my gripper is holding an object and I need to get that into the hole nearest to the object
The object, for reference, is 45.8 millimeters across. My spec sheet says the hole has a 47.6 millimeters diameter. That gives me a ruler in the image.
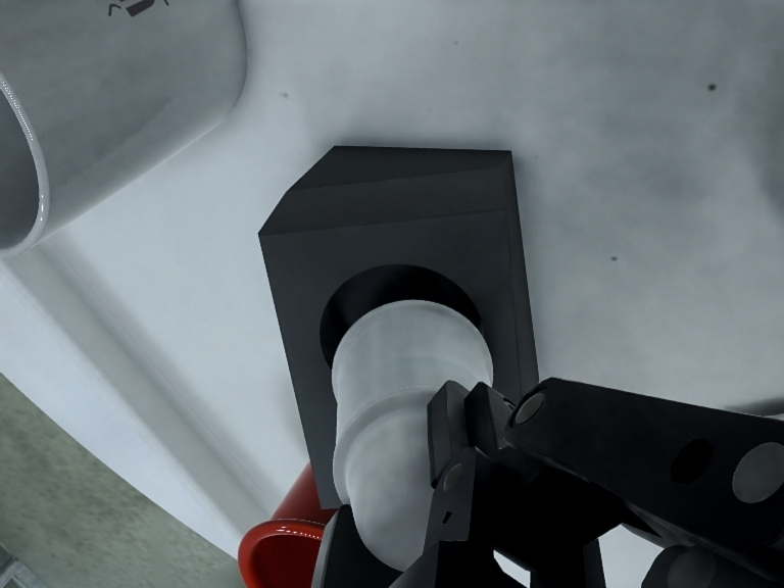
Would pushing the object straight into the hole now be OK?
No. Swing the object's rear end 5.0° left and 6.9° away from the camera, pivoting on its leading end. Shift the object 4.5 mm left and 7.6 mm towards the camera. Then guide it straight in.
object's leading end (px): (412, 374)
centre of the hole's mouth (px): (401, 339)
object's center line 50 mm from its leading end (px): (421, 471)
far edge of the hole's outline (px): (392, 407)
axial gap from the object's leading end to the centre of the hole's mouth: 5.7 mm
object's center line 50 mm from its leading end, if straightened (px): (399, 491)
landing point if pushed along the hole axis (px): (413, 363)
